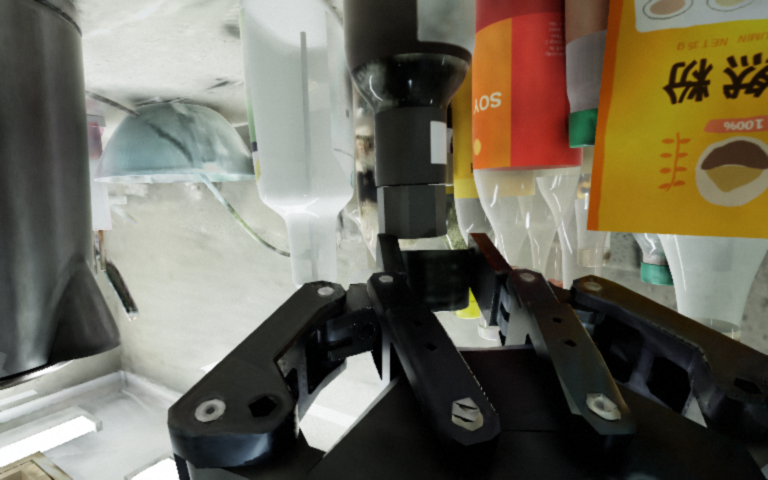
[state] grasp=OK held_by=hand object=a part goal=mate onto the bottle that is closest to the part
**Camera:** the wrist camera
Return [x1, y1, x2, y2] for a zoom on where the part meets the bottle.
[330, 170, 510, 350]
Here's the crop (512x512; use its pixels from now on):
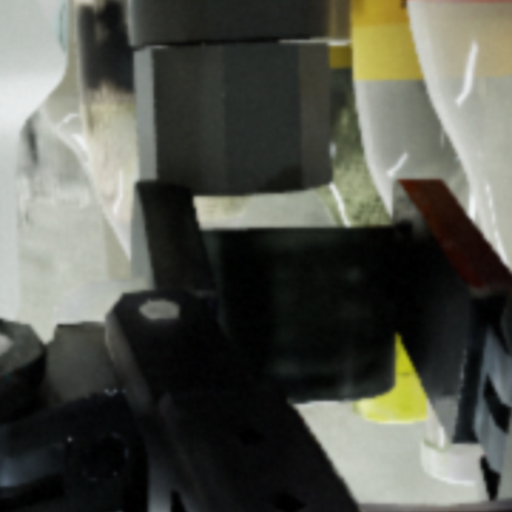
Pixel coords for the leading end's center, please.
(281, 226)
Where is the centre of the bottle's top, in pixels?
(234, 186)
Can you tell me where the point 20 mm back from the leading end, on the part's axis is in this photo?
(285, 361)
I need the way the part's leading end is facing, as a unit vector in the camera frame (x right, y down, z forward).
[-0.02, -1.00, 0.02]
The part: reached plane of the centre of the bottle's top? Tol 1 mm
no
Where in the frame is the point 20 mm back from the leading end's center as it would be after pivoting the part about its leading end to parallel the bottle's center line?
(286, 358)
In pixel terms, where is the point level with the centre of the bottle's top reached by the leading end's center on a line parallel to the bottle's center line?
(280, 184)
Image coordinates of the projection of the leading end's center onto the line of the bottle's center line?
(236, 228)
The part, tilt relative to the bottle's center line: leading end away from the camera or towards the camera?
away
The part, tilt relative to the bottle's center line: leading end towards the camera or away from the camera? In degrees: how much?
away, 7.3 deg
